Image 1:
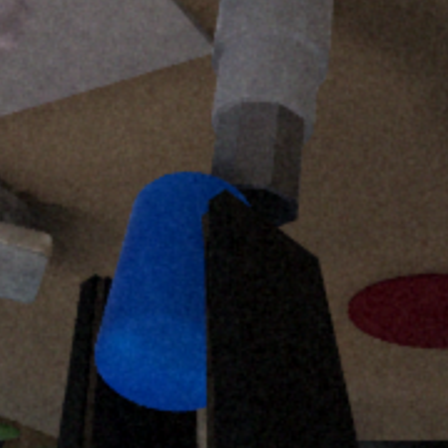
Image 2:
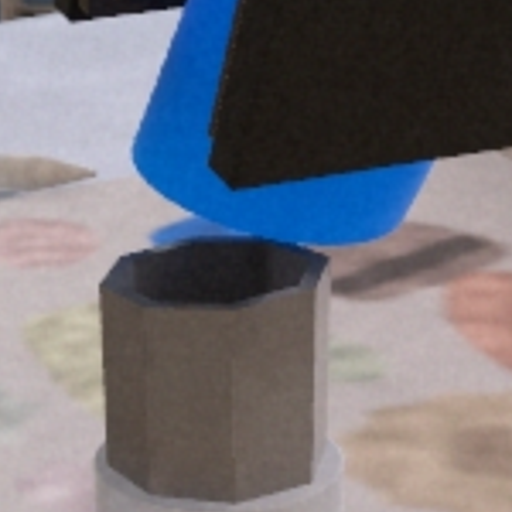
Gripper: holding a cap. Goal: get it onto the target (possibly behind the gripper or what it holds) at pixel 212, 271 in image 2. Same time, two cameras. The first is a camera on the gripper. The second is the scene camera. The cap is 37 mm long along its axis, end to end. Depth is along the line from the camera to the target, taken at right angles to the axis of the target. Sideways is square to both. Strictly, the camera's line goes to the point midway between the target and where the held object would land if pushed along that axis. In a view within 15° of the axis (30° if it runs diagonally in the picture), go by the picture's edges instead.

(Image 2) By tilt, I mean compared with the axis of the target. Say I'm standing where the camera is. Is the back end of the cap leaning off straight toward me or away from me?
Toward
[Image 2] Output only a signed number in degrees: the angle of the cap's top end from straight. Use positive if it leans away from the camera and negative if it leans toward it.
-7
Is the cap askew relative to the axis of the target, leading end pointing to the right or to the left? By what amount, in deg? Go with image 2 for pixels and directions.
20° left
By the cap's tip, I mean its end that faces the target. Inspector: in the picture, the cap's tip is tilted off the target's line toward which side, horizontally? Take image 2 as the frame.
Left
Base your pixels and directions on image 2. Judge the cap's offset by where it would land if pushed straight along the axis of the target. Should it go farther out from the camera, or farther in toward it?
Farther in toward the camera, 10.6 mm.
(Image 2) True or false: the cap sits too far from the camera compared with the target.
True
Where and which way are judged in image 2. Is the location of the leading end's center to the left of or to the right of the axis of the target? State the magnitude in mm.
4.2 mm right
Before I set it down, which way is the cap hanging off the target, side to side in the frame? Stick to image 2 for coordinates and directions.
Right
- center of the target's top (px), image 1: [252, 207]
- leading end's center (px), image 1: [193, 220]
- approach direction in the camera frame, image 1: [0.13, -0.89, 0.44]
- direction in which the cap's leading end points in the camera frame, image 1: [0.10, -0.67, 0.74]
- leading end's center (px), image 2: [263, 180]
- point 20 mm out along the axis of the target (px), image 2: [209, 53]
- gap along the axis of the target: 4.8 mm
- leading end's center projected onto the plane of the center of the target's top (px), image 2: [263, 227]
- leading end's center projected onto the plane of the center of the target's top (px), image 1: [196, 199]
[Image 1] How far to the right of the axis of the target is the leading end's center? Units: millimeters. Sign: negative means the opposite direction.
-11.3
